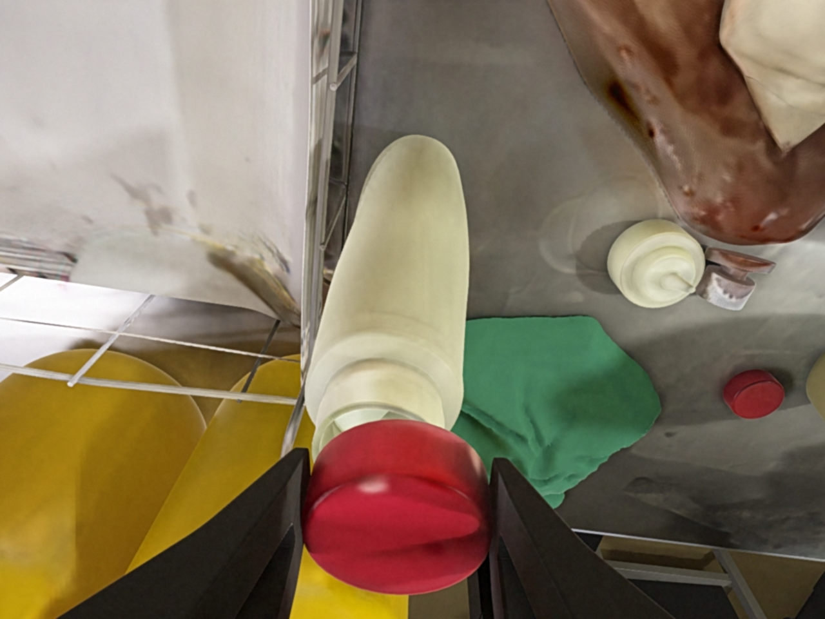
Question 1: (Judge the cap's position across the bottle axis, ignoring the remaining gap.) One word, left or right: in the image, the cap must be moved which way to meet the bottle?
left

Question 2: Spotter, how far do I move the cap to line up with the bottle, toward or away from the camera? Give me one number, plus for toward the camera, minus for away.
-6.4 mm

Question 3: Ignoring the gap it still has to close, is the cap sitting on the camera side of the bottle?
Yes
